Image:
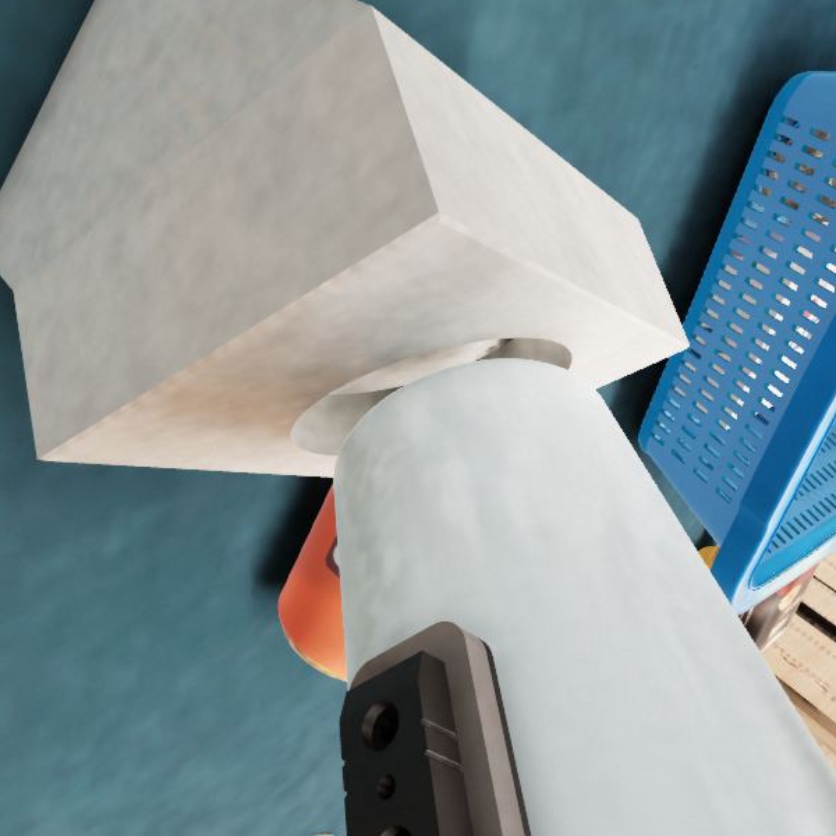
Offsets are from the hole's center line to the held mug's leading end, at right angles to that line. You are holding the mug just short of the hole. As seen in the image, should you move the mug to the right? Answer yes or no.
No
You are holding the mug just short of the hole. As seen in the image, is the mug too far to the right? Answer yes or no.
Yes
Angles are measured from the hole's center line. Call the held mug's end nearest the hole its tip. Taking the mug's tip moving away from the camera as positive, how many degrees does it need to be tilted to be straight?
-24°
